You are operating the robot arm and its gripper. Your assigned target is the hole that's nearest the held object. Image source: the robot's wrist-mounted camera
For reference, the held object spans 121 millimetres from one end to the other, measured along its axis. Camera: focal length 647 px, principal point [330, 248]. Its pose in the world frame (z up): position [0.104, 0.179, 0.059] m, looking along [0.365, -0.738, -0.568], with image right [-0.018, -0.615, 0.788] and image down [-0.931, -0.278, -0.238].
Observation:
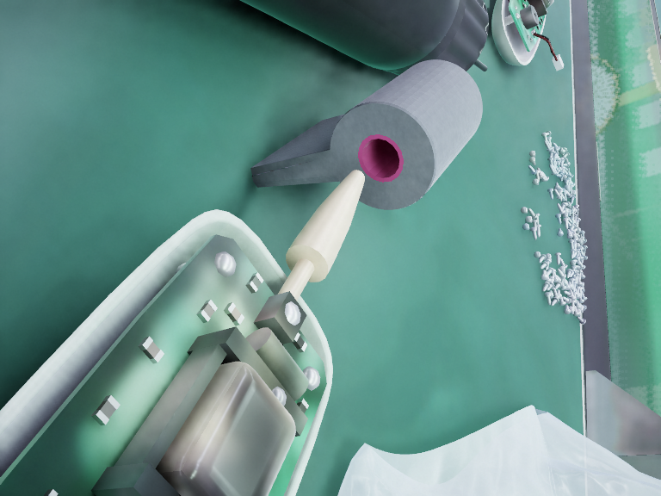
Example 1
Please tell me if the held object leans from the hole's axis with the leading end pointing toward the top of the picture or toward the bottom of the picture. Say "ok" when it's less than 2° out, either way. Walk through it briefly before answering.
Leading end at [357, 176]
50 mm back along its center line: [227, 400]
If it were straight, that would be at [176, 342]
The difference has a component of 48.7 px toward the bottom of the picture
At about 7.02 px/mm, that's 48.7 / 7.02 = 6.9 mm
Its tail end leans asin(6.9 / 50) = 8° that way, so its leading end points toward the top of the picture
So: Up

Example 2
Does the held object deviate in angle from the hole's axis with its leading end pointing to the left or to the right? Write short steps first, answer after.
Leading end at [357, 176]
50 mm back along its center line: [227, 400]
If it were straight, that would be at [176, 342]
The difference has a component of 42.6 px to the right
At about 7.9 px/mm, that's 42.6 / 7.9 = 5.4 mm
Its tail end leans asin(5.4 / 50) = 6° that way, so its leading end points to the left
So: Left

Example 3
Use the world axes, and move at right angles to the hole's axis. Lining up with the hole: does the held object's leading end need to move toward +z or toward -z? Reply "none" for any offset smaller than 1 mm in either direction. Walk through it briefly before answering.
Move to the right ≈ 0.4 mm, along [-0.35, -0.34, 0.87]
Move toward the bottom of the picture ≈ 0.1 mm, along [-0.63, -0.61, -0.49]
z: 0.4 × 0.87 + 0.1 × -0.49 = 0.3 mm
So: none

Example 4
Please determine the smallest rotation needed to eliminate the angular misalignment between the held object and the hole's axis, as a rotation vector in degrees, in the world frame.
[-1, -1, -10]

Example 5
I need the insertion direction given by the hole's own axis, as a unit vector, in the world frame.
[0.70, -0.72, 0.00]
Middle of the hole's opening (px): [380, 158]
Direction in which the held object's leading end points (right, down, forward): [0.32, -0.59, 0.74]
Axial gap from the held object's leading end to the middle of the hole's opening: 9.5 mm
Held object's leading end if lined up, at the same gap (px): [359, 177]
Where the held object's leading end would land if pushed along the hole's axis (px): [378, 157]
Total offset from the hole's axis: 0.4 mm
